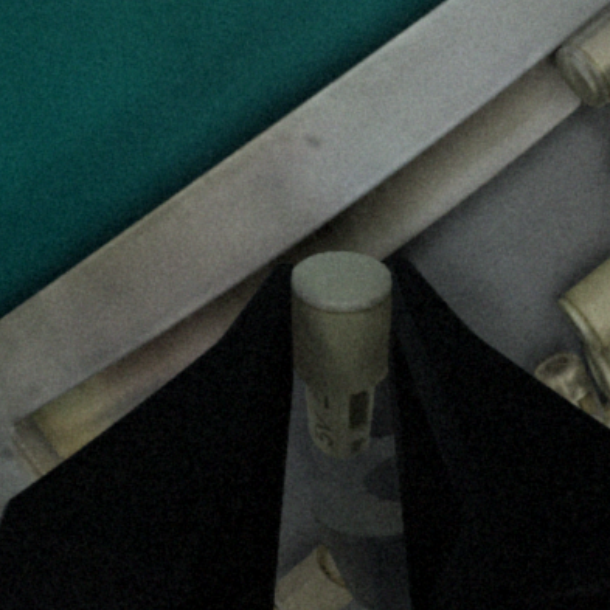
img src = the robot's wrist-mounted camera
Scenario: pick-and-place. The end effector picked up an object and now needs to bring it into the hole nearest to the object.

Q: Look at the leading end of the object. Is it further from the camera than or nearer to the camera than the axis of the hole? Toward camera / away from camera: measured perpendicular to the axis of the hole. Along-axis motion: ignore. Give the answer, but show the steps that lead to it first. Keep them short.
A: Leading end at [338, 437], hole at [409, 473]
Gap along the axis ≈ 14.0 mm
Pushed straight in, it lands at [358, 485]
Its miss has a component of 5.3 px further from the camera
Scale that way ≈ 2.1 px/mm
Offset = 5.3 / 2.1 = 2.5 mm
=> further
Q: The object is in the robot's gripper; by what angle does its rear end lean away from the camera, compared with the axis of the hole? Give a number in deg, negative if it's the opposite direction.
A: -24
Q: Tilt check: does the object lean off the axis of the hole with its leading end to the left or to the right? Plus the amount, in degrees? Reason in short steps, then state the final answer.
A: Leading end at [338, 437]
30 mm back along its center line: [340, 336]
If it were straight, that would be at [295, 318]
The difference has a component of 37.9 px to the right
At about 4.92 px/mm, that's 37.9 / 4.92 = 7.7 mm
Its rear end leans asin(7.7 / 30) = 15° that way, so its leading end points to the left
=> left, 15°
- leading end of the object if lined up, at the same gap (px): [391, 424]
